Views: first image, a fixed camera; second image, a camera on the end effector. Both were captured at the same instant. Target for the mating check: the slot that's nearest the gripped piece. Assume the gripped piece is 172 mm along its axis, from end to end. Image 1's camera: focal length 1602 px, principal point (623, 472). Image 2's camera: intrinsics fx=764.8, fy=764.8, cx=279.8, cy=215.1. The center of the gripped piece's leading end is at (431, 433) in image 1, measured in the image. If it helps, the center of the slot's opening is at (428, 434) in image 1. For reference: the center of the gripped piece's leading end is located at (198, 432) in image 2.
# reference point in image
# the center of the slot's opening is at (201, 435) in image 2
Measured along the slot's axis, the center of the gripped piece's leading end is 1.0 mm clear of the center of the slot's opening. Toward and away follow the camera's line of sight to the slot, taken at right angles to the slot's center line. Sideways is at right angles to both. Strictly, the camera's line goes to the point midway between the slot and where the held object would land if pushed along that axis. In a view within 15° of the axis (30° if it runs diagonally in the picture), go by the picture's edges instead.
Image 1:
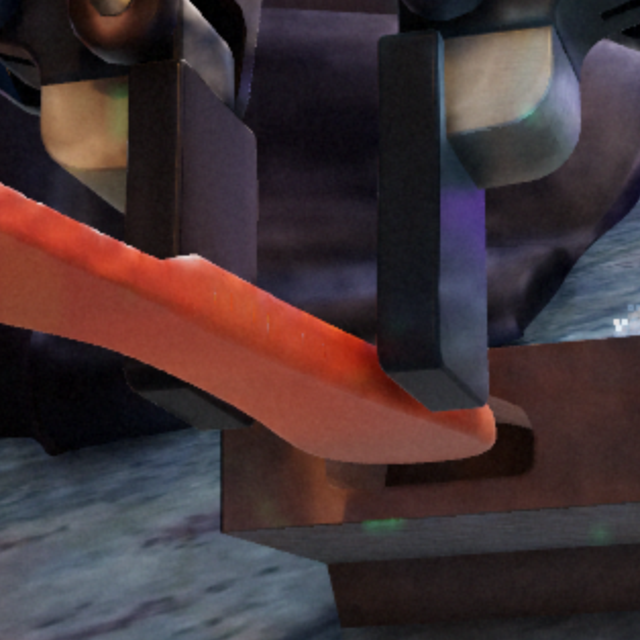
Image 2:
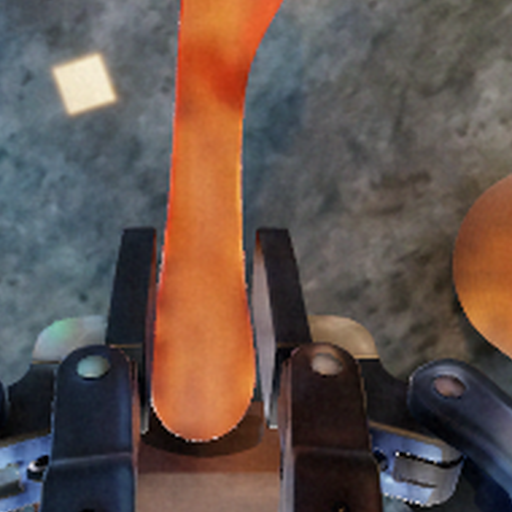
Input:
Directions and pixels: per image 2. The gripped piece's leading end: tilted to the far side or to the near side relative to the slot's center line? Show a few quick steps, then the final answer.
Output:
If it were straight, the gripped piece would be seen about 43° from end-on
It's seen about 46° from end-on
Its back end leans 46 - 43 = 3° to the far side, so its leading end points to the near side
Answer: Near side

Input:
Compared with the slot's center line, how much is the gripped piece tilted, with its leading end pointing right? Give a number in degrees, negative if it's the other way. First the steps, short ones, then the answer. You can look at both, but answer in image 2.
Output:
Leading end at (198, 432)
50 mm back along its center line: (208, 251)
If it were straight, that would be at (211, 258)
The difference has a component of 3.7 px left
At about 4.85 px/mm, that's 3.7 / 4.85 = 0.8 mm
Its back end leans asin(0.8 / 50) = 1° that way, so its leading end points right
Answer: 1

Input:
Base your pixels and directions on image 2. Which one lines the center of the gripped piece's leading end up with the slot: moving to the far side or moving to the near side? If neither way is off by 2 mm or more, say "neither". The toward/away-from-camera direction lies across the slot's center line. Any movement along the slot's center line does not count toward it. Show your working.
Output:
Image 2: leading end at (198, 432), slot at (201, 435)
Image 1: leading end at (431, 433), slot at (428, 434)
Let g be the gap along the axis, d the offset away from image 2's camera, and s the offset to the right in image 2
s ≈ -0.8 mm
In image 2 it looks 0.7 mm out along the axis: 0.69 g + 0.73 d = 0.7
In image 1 it looks -0.4 mm across the axis (down is positive): 0.86 d + 0.5 s = -0.4
Solving: g = 1.0 mm, d = 0.0 mm
Answer: neither
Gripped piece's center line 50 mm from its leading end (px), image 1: (292, 369)
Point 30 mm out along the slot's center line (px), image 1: (350, 388)
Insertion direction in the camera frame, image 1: [0.19, 0.16, 0.97]
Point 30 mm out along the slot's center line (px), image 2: (209, 337)
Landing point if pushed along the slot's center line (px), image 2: (198, 435)
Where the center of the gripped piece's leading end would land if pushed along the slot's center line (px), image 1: (433, 434)

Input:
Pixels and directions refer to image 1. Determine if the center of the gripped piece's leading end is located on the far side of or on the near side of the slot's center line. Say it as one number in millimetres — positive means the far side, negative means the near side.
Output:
-0.7

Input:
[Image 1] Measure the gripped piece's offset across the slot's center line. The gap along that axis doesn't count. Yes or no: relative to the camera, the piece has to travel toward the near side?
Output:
No

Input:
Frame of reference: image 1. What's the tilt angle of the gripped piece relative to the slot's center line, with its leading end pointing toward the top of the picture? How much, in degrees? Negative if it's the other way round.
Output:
2

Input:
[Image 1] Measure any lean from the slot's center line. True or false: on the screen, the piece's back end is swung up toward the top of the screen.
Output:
False
